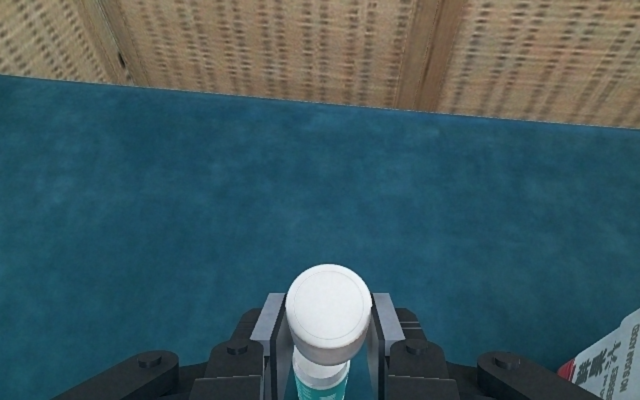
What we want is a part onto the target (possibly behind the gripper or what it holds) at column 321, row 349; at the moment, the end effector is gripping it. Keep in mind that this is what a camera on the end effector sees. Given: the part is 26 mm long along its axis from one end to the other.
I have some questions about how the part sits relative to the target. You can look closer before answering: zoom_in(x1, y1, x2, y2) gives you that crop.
zoom_in(250, 240, 410, 400)
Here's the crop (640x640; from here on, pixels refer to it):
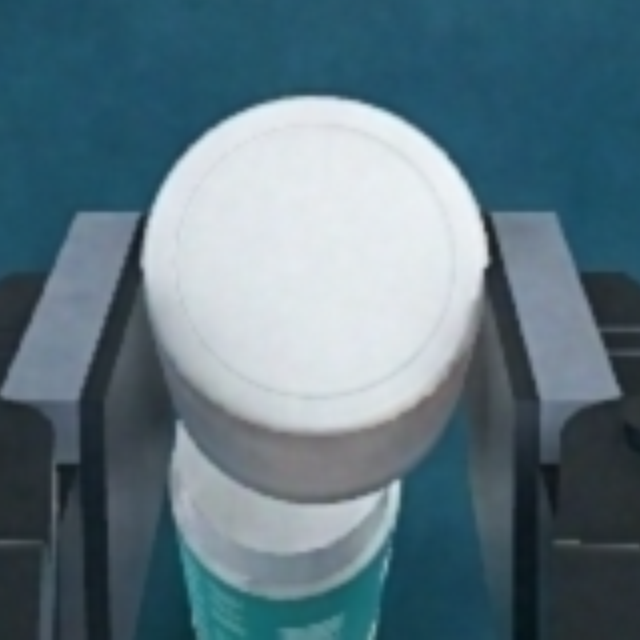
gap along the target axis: 3.5 cm

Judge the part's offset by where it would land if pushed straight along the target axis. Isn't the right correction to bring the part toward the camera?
No

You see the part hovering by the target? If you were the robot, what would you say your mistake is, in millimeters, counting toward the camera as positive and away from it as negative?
+2 mm
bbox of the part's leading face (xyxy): [164, 204, 464, 505]
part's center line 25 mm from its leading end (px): [314, 259]
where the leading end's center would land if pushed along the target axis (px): [311, 464]
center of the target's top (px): [285, 439]
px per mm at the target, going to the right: 10.0

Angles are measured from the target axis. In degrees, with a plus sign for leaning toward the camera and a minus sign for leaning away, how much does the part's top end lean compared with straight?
+4°

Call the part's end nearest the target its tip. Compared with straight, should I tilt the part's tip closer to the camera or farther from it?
Closer to the camera.
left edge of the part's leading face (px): [164, 348]

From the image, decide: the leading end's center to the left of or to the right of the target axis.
right

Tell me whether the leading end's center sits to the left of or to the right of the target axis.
right
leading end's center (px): [314, 349]
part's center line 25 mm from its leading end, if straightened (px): [317, 237]
